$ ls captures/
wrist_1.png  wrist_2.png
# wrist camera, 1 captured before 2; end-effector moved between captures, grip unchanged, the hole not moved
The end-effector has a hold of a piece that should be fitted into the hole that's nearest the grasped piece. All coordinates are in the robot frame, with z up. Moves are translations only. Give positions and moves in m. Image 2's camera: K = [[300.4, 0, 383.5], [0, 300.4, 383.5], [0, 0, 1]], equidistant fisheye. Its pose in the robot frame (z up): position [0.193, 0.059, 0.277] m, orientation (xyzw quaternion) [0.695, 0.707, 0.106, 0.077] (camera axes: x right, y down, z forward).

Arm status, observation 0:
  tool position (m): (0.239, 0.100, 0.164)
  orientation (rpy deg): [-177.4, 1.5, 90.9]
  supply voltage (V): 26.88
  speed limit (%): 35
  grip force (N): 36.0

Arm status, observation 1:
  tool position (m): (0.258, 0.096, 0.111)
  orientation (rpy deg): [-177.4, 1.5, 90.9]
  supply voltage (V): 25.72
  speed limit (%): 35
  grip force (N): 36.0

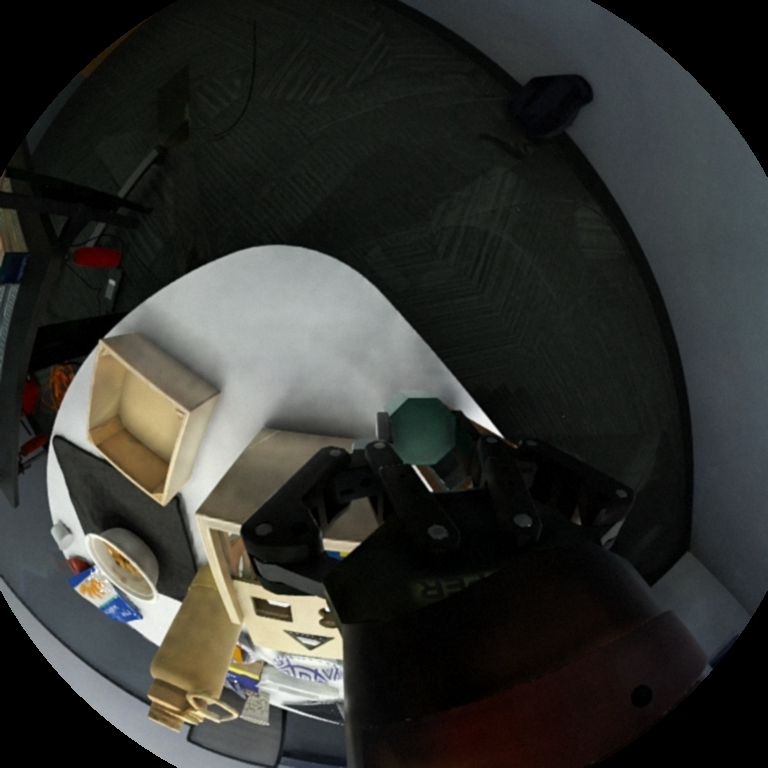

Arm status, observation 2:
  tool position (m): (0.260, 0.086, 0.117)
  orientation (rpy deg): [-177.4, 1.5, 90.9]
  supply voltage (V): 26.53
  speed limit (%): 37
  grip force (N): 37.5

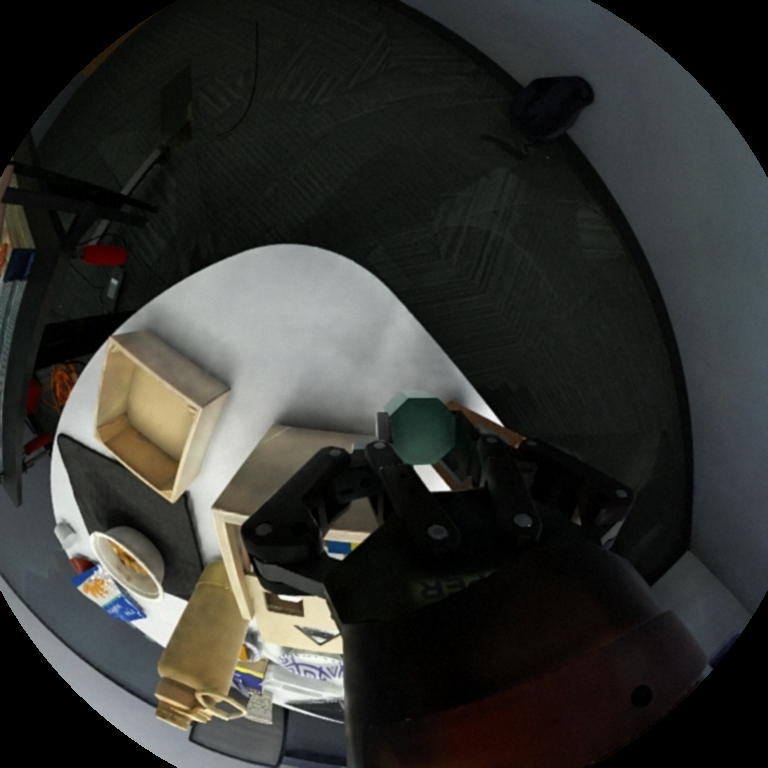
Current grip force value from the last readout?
37.5 N
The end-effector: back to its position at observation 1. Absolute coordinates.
(0.258, 0.096, 0.111)
